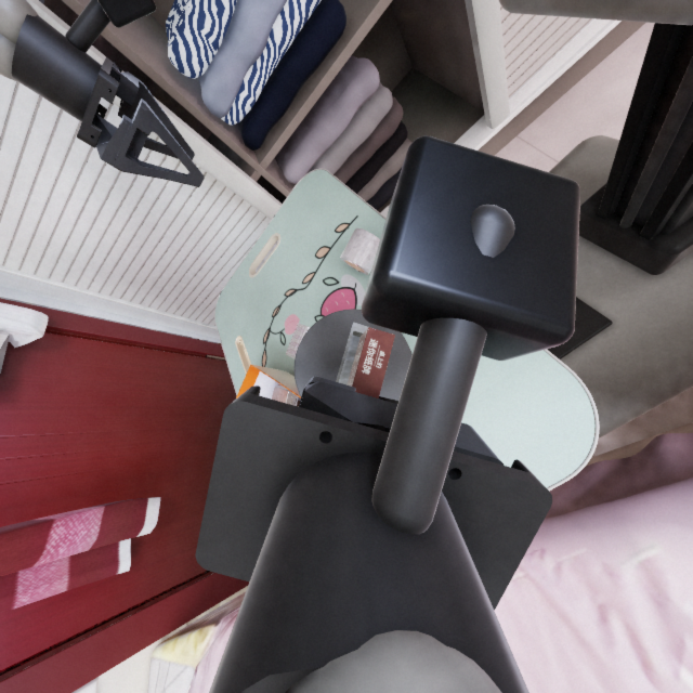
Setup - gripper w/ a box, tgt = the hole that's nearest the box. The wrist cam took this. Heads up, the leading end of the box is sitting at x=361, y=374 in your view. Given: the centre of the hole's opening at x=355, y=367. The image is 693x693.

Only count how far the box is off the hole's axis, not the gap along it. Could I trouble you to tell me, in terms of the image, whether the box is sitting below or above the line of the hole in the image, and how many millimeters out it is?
Below, 6.7 mm
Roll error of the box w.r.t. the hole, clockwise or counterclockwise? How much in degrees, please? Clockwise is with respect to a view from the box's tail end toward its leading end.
0.7 degrees counterclockwise
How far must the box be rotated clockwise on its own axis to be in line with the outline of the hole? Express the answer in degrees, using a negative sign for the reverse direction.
0.7
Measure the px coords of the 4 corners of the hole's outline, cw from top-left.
x=353, y=330, x=376, y=337, x=357, y=406, x=333, y=399
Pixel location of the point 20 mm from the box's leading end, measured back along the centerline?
x=365, y=375
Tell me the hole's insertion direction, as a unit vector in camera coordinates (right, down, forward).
[-0.10, 0.12, 0.99]
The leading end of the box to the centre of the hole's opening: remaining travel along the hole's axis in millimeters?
Can't tell exactly when looking along the axis: about 10 to 35 mm. A look from the side would help.
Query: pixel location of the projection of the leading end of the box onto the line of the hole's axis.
x=359, y=366
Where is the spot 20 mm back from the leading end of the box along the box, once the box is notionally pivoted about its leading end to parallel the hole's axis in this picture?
x=366, y=374
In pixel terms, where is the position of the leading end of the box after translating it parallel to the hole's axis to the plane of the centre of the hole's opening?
x=357, y=375
